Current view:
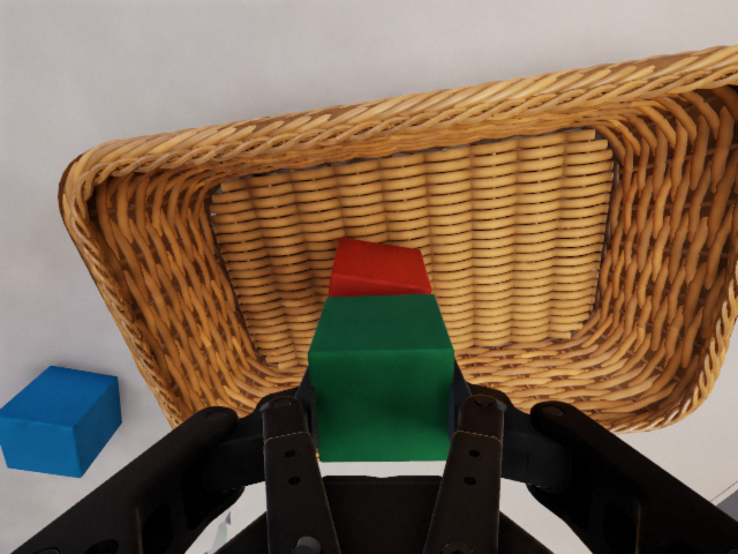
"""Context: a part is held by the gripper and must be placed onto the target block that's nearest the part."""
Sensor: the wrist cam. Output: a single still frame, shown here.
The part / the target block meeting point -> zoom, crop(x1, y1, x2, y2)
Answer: crop(270, 220, 510, 460)
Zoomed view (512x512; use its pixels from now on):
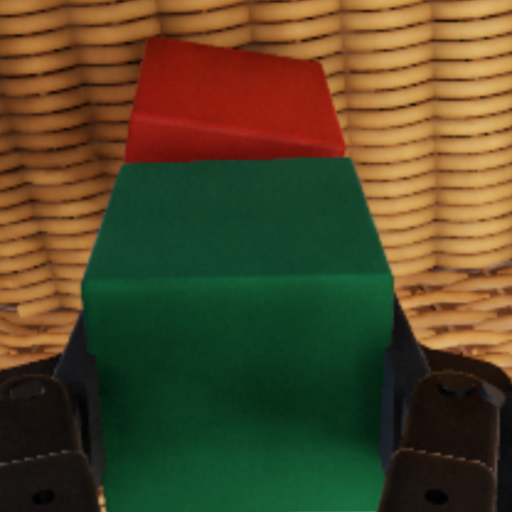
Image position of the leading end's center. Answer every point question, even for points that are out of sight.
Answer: (239, 257)
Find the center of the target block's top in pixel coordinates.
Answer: (221, 221)
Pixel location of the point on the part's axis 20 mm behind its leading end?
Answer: (239, 307)
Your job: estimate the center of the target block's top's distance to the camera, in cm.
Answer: 19.2 cm
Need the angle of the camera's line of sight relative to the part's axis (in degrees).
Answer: 30
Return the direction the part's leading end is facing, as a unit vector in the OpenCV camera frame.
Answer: [0.03, -0.34, 0.94]
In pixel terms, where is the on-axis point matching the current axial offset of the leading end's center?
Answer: (222, 249)
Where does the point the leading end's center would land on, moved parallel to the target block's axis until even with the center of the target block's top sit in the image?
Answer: (237, 229)
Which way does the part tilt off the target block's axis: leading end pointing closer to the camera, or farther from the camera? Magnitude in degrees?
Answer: 7° farther
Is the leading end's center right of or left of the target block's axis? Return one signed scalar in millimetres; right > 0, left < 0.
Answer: 3.7
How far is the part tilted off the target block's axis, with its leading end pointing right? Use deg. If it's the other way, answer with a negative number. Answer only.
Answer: 1
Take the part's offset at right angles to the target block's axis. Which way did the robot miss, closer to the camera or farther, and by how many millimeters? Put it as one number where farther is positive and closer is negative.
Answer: +2.4 mm
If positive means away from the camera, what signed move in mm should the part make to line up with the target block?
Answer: -2.4 mm
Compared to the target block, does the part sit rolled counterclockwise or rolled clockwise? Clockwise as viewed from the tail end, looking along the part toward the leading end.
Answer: Counterclockwise
